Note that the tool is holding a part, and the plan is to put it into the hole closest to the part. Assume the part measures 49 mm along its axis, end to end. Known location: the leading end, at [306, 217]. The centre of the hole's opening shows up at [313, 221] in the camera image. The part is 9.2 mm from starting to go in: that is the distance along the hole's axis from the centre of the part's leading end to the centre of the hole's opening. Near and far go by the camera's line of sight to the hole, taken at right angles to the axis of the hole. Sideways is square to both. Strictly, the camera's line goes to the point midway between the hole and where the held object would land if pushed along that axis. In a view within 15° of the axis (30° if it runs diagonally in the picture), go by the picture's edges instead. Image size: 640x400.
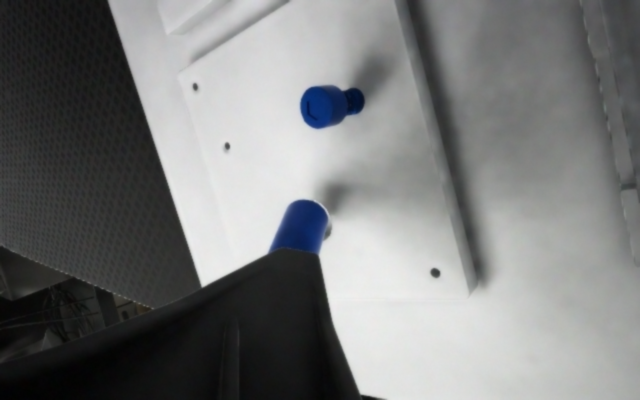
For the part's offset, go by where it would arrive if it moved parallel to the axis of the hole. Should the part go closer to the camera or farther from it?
Farther
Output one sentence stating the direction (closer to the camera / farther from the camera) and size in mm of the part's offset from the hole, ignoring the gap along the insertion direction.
The part is 6.4 mm closer to the camera.
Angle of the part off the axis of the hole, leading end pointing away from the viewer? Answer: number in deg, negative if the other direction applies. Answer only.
15
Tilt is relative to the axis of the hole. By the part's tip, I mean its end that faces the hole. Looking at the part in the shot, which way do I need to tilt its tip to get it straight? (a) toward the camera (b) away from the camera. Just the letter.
a
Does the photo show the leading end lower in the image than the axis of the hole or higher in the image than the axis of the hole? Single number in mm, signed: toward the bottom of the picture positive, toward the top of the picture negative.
-2.5
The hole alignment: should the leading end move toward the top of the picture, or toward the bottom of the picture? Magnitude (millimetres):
down, 2.5 mm
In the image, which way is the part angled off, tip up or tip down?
Tip up
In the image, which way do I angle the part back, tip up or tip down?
Tip down
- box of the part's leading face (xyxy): [285, 198, 328, 234]
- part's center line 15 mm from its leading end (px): [297, 243]
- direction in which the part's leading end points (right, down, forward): [0.18, -0.55, 0.82]
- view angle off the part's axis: 38 deg
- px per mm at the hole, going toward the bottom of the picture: 2.6
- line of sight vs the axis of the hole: 43 deg
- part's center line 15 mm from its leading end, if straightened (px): [278, 230]
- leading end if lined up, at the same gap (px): [298, 228]
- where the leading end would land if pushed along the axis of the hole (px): [322, 209]
